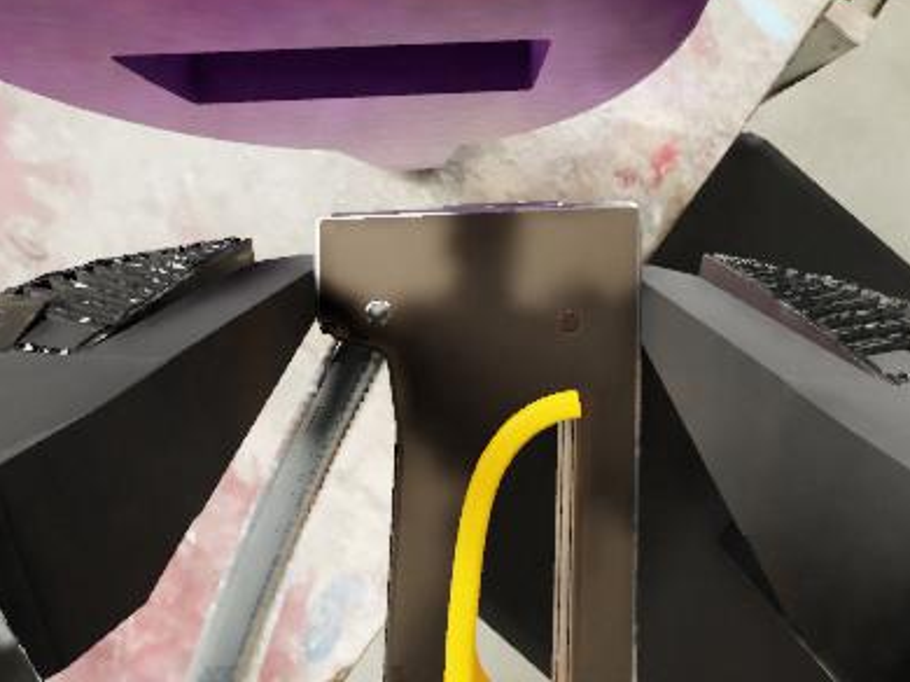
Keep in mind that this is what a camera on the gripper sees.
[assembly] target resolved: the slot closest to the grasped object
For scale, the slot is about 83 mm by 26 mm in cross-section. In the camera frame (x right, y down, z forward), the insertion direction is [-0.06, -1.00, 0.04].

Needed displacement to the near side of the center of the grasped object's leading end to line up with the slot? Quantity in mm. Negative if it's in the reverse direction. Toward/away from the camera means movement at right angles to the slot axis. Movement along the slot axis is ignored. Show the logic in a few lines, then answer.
Leading end at (478, 206), slot at (350, 75)
Gap along the axis ≈ 27.3 mm
Pushed straight in, it lands at (472, 103)
Its miss has a component of 28.6 px to the far side
Scale that way ≈ 1.56 px/mm
Offset = 28.6 / 1.56 = 18.3 mm
Answer: 18.3
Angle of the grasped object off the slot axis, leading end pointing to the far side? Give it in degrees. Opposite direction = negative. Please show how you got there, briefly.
Leading end at (478, 206)
50 mm back along its center line: (486, 400)
If it were straight, that would be at (488, 399)
The difference has a component of 1.4 px to the near side
At about 1.39 px/mm, that's 1.4 / 1.39 = 1.0 mm
Its tail end leans asin(1.0 / 50) = 1° that way, so its leading end points to the far side
Answer: 1
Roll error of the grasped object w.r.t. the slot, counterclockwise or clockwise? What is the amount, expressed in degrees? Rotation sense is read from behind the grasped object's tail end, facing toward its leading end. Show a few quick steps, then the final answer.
Across its leading end, its midline runs from (338, 211) to (616, 200)
Matched to the slot, that would run from (337, 211) to (615, 201)
So it's rolled about 1° counterclockwise
Answer: 1° counterclockwise
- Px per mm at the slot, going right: 4.8
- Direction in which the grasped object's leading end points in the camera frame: [-0.04, -1.00, 0.07]
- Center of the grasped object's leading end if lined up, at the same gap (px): (355, 201)
